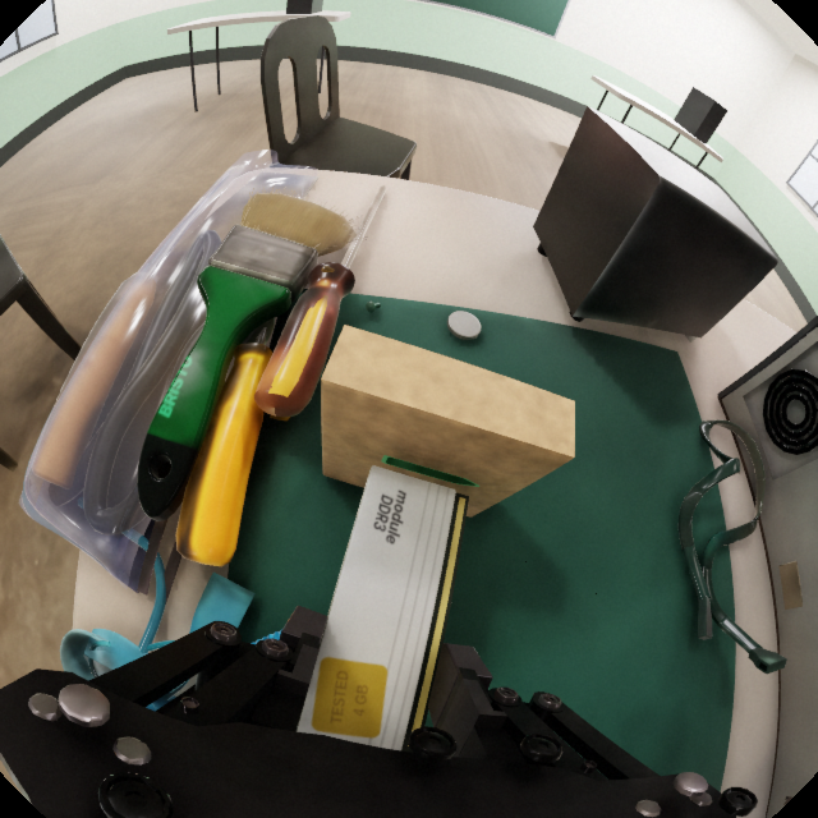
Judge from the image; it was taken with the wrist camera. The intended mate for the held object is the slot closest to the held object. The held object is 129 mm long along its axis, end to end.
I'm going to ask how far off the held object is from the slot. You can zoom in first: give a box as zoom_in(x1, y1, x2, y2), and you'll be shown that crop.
zoom_in(170, 350, 630, 810)
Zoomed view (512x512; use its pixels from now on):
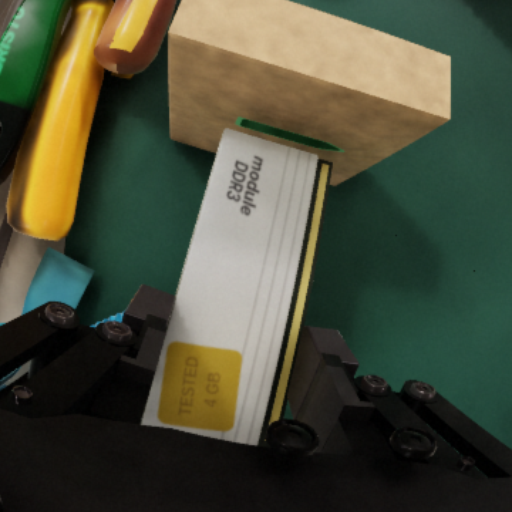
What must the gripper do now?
Tilt the held object's tail end 7° farther from the camera, pivoting on its leading end. Move the held object 2.8 mm right and 13.1 mm farther from the camera. Then guide it straight in.
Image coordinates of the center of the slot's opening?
(291, 136)
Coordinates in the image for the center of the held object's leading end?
(279, 147)
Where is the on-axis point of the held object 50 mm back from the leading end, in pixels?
(234, 336)
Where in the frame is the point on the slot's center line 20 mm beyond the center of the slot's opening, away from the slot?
(277, 199)
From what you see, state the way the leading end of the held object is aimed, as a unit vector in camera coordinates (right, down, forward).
[0.21, -0.78, 0.58]
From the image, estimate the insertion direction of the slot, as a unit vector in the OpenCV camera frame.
[0.23, -0.85, 0.48]
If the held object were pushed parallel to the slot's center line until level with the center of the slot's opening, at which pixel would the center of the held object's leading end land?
(285, 118)
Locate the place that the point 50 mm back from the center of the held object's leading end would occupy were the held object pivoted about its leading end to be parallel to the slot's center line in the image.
(233, 333)
